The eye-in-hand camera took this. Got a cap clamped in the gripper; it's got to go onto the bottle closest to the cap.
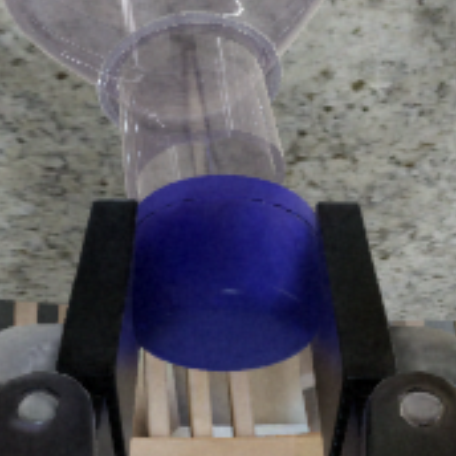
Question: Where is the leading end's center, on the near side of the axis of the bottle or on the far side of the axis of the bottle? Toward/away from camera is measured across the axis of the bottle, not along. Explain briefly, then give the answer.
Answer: Leading end at (223,229), bottle at (206,182)
Gap along the axis ≈ 4.3 mm
Pushed straight on, it lands at (219,207)
Its miss has a component of 26.9 px to the far side
Scale that way ≈ 3.57 px/mm
Offset = 26.9 / 3.57 = 7.5 mm
Answer: Far side
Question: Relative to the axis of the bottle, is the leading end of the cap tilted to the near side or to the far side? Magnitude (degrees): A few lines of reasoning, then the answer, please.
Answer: If it were straight, the cap would be seen about 58° from end-on
It's seen about 57° from end-on
Its back end leans 58 - 57 = 1° to the near side, so its leading end points to the far side
Answer: Far side, 1°
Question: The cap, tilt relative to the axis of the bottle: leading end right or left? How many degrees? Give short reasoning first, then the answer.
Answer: Leading end at (223,229)
10 mm back along its center line: (223,283)
If it were straight, that would be at (233,283)
The difference has a component of 9.8 px left
At about 6.54 px/mm, that's 9.8 / 6.54 = 1.5 mm
Its back end leans asin(1.5 / 10) = 9° that way, so its leading end points right
Answer: Right, 9°
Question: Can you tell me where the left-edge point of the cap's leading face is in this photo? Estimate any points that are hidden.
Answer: (132,232)
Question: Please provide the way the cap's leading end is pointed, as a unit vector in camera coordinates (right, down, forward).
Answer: [0.00, -0.76, 0.65]
